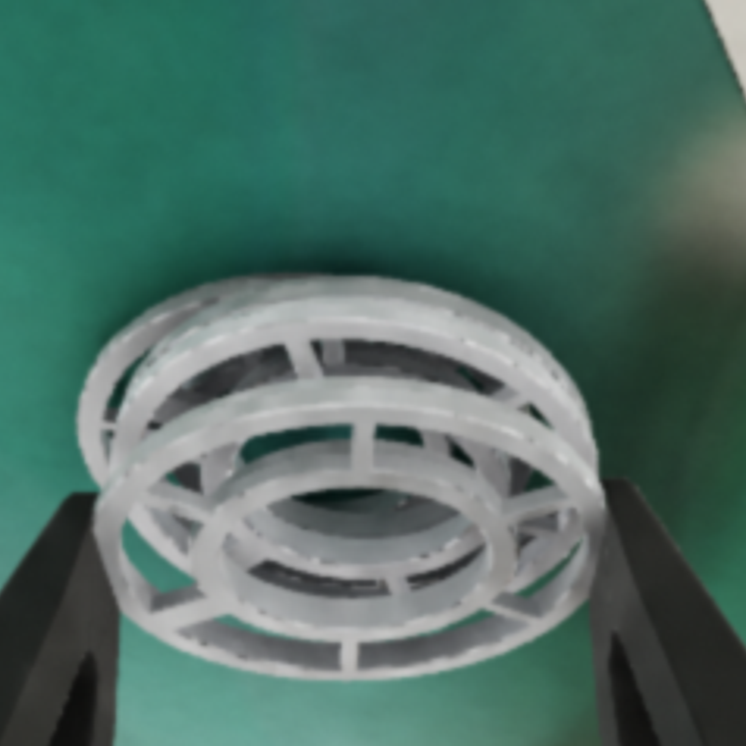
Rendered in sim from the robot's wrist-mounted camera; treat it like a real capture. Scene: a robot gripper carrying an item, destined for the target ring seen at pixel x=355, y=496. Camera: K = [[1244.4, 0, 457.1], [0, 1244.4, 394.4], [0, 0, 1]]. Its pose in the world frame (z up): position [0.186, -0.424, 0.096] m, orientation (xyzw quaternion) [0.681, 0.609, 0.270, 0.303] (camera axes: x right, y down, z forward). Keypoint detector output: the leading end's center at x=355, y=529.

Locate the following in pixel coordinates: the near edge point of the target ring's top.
x=367, y=322
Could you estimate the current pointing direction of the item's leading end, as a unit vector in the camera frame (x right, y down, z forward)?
[-0.05, -0.78, 0.62]
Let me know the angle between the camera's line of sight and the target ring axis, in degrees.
53
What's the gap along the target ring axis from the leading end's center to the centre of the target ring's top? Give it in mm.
6.0 mm
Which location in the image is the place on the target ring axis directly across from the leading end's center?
x=352, y=541
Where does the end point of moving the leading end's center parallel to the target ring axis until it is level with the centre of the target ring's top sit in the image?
x=358, y=483
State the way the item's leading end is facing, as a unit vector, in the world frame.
[-0.07, -0.05, -1.00]
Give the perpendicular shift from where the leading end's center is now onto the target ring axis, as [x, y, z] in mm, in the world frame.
[2.2, -0.7, 0.0]
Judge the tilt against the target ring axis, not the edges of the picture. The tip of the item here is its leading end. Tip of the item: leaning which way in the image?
Left
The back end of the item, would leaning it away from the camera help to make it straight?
No
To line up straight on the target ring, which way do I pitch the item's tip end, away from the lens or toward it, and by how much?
Away from the lens, 3°
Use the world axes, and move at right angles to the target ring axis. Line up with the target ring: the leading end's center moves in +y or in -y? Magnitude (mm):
0.7 mm -y
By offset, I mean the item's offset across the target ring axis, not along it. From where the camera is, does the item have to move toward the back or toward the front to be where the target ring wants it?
back
